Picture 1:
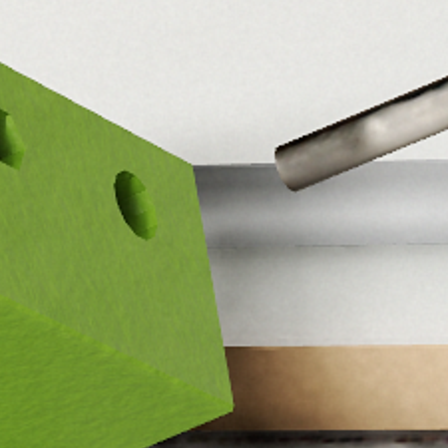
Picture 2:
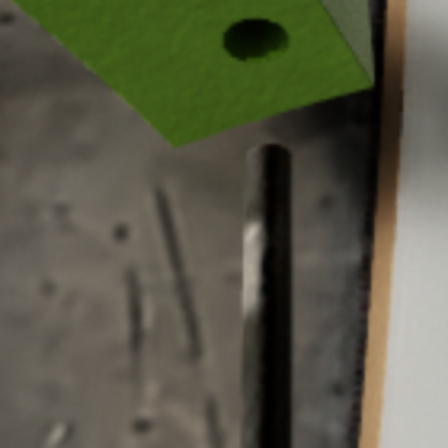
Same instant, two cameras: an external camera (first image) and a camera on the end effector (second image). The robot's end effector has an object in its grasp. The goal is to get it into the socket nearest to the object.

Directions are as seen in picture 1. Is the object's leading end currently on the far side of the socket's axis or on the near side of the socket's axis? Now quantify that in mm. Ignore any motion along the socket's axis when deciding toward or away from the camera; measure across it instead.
5.4 mm to the far side
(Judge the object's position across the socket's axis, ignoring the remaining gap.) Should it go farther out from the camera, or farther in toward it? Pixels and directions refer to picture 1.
Farther in toward the camera, 5.4 mm.
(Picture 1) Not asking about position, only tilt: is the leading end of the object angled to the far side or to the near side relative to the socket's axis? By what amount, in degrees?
1 deg to the near side
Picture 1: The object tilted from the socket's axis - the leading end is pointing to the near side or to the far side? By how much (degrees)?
1 deg to the near side
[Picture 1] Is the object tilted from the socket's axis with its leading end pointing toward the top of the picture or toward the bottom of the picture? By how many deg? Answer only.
1 deg up
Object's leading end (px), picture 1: [287, 168]
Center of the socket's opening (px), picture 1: [135, 205]
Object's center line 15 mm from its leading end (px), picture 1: [380, 130]
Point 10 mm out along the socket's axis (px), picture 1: [194, 178]
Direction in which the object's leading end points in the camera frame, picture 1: [-0.81, 0.37, 0.45]
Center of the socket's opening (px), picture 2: [255, 41]
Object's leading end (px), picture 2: [269, 157]
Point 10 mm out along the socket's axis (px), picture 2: [254, 81]
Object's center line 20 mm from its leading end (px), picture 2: [267, 263]
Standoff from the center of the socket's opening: 21.1 mm
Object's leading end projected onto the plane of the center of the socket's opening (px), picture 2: [271, 68]
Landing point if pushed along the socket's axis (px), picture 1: [163, 223]
